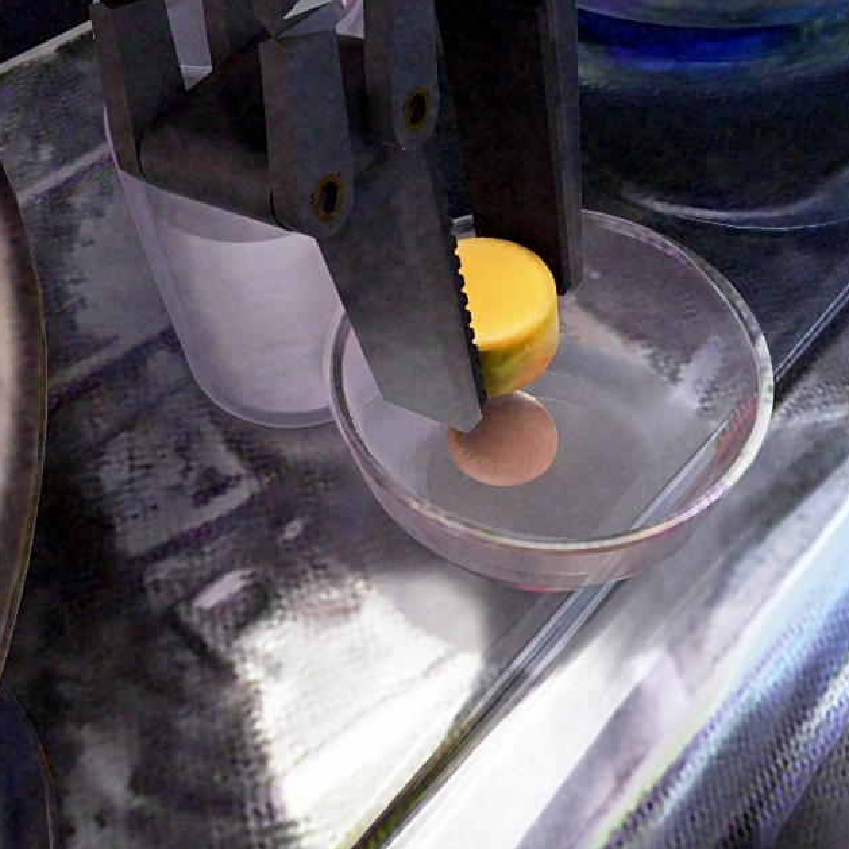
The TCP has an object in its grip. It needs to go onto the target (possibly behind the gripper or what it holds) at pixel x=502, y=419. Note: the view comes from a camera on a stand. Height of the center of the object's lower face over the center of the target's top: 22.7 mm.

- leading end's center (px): (482, 339)
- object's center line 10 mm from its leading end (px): (479, 305)
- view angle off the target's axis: 36 degrees
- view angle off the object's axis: 43 degrees
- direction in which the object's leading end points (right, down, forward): [0.07, 0.62, 0.78]
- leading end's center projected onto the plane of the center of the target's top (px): (481, 406)
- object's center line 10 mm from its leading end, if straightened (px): (482, 306)
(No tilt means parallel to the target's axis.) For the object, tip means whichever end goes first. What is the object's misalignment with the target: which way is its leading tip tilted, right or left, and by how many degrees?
Right, 4 degrees
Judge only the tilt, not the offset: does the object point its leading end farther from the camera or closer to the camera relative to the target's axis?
closer
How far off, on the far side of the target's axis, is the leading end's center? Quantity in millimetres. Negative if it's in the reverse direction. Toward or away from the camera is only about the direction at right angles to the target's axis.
3.5
